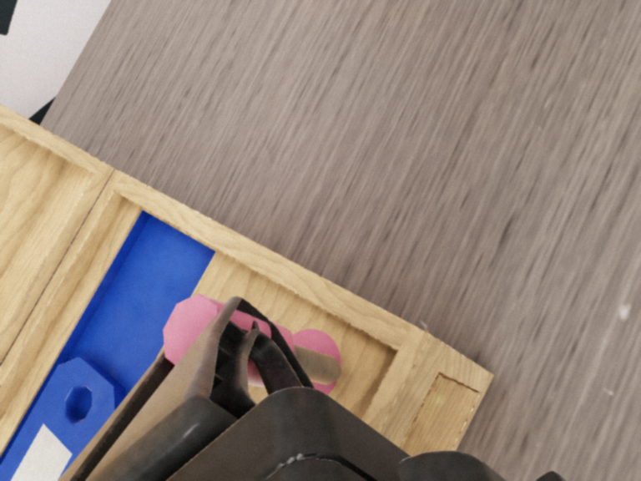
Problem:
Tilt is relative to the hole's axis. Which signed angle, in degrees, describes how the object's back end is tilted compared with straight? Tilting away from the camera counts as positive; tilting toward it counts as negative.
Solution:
+4°

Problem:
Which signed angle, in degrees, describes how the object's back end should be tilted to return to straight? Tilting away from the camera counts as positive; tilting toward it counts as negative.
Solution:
-4°

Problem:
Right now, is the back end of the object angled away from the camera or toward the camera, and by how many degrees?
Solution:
Away from the camera, 4 degrees

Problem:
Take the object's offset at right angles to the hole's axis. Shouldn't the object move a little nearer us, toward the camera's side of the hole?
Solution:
No

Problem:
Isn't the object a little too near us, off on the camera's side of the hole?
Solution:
Yes

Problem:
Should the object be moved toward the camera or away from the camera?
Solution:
away from the camera
